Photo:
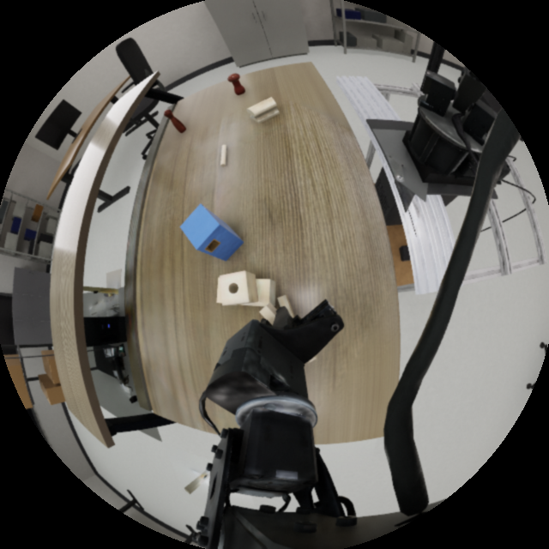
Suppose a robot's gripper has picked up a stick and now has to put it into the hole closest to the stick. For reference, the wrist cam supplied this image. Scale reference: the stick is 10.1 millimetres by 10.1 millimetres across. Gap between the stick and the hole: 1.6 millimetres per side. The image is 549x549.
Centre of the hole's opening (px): [212, 246]
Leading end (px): [264, 306]
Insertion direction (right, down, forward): [-0.67, -0.71, 0.24]
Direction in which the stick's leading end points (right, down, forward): [-0.67, -0.74, 0.04]
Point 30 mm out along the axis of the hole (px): [228, 264]
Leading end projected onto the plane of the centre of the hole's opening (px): [210, 243]
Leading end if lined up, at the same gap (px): [265, 307]
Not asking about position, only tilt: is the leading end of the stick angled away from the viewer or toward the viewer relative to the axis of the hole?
Toward
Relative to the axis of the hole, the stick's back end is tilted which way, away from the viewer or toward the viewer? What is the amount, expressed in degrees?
11.9 deg away
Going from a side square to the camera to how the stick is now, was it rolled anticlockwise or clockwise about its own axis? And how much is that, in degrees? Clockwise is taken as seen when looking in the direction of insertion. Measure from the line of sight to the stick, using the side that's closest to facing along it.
Hard to tell from this view: somewhere between 21.0 deg anticlockwise and 64.0 deg anticlockwise. I'd look again from closer, or from another side.
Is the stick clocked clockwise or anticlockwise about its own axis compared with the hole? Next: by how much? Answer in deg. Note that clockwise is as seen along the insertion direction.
Can't tell exactly from this view: probably between 1.0 deg clockwise and 42.0 deg anticlockwise. I'd look again from closer, or from another side.
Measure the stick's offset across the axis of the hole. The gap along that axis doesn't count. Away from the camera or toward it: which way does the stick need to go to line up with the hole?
away
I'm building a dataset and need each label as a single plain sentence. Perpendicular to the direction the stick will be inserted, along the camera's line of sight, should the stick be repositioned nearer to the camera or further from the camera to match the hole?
It should be repositioned further from the camera.
